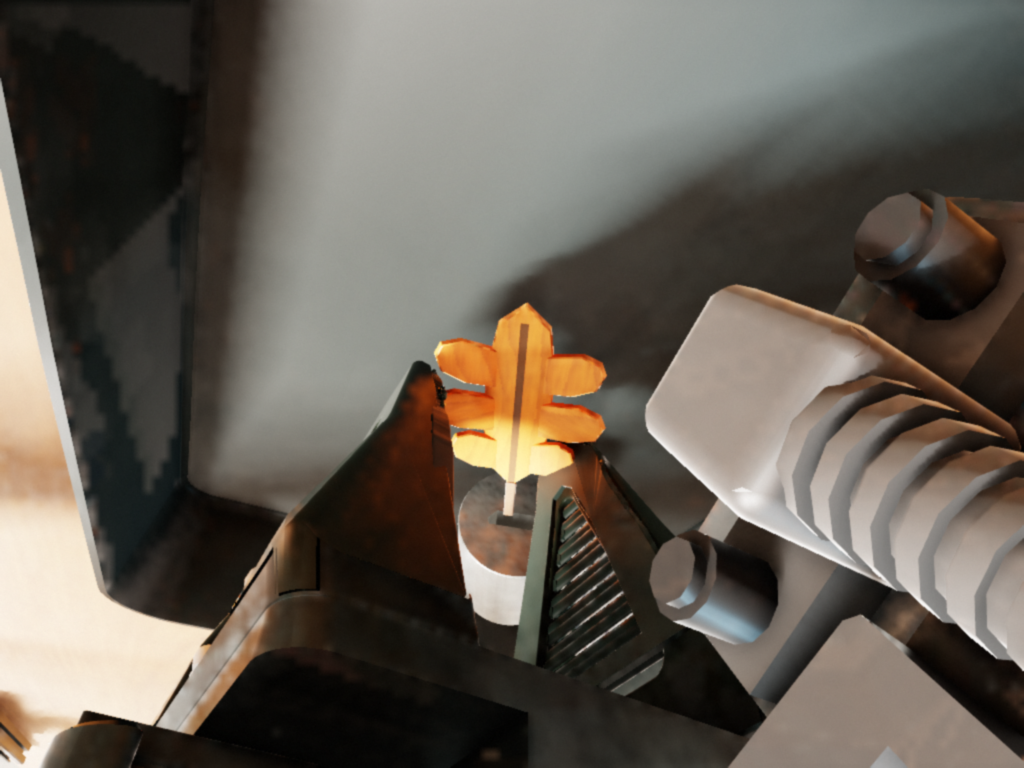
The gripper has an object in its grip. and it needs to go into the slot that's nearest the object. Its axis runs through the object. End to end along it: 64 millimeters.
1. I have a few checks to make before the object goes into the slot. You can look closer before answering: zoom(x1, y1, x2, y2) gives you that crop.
zoom(410, 370, 600, 560)
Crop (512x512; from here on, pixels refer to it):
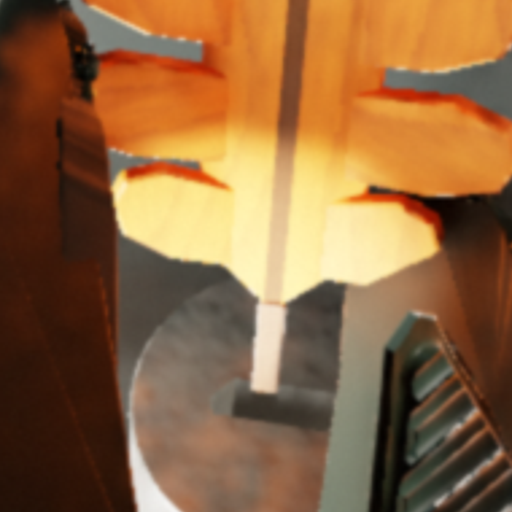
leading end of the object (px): [265, 385]
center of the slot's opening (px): [289, 405]
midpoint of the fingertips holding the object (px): [236, 144]
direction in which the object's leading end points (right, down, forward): [-0.06, 0.72, 0.69]
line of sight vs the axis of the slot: 26 degrees
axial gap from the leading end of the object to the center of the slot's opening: 2.9 mm
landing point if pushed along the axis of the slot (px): [263, 399]
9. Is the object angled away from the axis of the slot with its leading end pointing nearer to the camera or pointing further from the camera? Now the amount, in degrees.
nearer, 9 degrees
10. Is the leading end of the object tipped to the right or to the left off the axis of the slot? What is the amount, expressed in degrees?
right, 1 degree
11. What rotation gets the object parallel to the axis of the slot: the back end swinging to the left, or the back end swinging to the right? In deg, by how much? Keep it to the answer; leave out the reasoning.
right, 1 degree
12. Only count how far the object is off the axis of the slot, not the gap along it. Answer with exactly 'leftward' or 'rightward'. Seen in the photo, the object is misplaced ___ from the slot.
leftward
